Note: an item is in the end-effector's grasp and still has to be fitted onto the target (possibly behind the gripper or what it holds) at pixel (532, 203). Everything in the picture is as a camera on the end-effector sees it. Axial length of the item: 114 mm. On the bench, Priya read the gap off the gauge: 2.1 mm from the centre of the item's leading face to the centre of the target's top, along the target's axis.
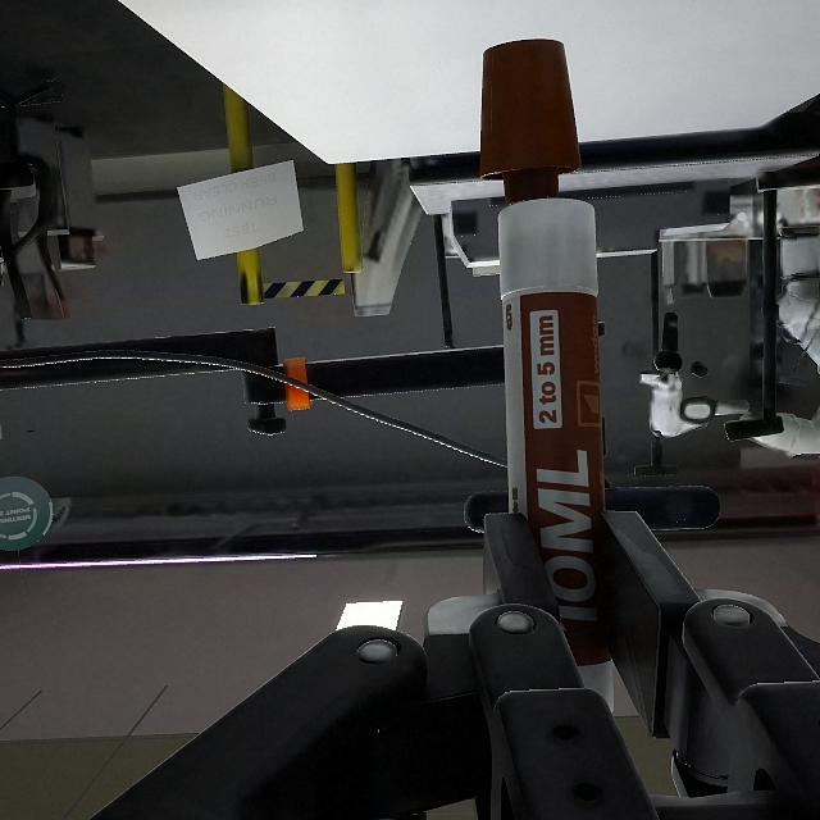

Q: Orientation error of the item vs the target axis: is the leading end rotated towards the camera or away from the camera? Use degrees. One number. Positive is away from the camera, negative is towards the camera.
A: 13

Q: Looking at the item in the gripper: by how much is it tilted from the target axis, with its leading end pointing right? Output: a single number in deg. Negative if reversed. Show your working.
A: Leading end at (545, 212)
50 mm back along its center line: (555, 481)
If it were straight, that would be at (560, 475)
The difference has a component of 5.3 px left
At about 5.4 px/mm, that's 5.3 / 5.4 = 1.0 mm
Its tail end leans asin(1.0 / 50) = 1° that way, so its leading end points right
So: 1
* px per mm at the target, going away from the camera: 0.4
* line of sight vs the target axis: 86 degrees
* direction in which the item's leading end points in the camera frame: [-0.02, -1.00, 0.09]
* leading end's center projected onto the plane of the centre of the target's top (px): (545, 201)
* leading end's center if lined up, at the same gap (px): (532, 214)
